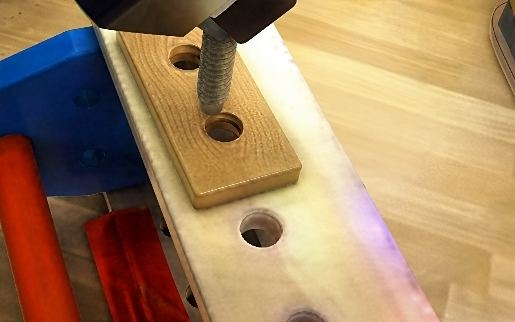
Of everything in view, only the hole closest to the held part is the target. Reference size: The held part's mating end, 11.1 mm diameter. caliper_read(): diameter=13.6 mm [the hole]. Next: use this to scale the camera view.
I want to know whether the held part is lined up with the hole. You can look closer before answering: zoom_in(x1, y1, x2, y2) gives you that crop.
zoom_in(110, 0, 290, 180)
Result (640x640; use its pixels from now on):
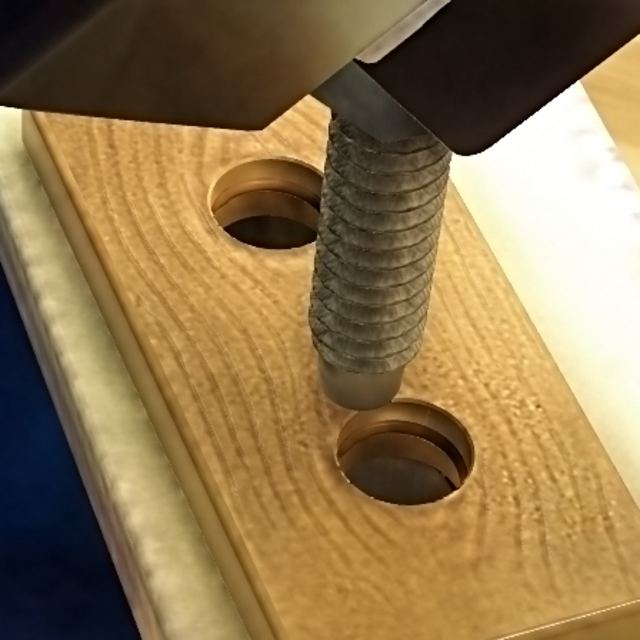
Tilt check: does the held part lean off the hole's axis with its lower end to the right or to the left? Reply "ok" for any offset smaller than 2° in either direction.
ok
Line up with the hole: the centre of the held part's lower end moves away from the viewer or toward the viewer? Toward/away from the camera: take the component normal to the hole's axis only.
toward
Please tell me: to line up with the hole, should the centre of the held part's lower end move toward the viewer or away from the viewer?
toward
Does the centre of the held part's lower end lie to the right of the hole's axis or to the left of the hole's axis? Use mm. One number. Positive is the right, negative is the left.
-5.3
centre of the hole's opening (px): (404, 450)
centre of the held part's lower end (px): (358, 382)
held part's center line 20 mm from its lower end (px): (377, 239)
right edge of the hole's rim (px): (472, 459)
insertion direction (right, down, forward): [-0.12, 0.62, 0.78]
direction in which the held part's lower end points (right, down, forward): [-0.13, 0.61, 0.78]
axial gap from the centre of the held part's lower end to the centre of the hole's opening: 5.4 mm
